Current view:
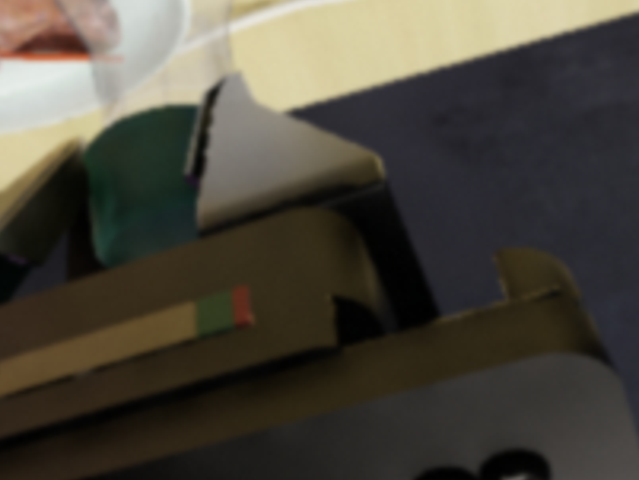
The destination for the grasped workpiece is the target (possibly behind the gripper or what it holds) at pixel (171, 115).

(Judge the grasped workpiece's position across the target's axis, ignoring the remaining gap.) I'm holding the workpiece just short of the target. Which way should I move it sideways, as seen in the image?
Right.

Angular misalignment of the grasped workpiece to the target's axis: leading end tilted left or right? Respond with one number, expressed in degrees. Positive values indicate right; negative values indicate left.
0

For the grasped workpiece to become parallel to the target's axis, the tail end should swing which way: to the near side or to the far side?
far side

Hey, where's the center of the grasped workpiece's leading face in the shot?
(169, 158)

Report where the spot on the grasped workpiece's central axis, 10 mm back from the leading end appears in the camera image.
(177, 205)

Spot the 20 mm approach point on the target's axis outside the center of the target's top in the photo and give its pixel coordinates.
(189, 217)

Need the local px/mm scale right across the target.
5.5

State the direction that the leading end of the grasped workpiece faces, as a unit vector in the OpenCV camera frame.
[-0.10, -0.81, 0.58]

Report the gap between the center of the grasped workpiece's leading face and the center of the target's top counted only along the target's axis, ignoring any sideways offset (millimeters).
8.4

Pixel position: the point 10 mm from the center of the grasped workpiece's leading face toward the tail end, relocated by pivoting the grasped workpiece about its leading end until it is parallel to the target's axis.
(178, 210)

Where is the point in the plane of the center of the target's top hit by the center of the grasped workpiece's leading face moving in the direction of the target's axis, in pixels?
(162, 117)
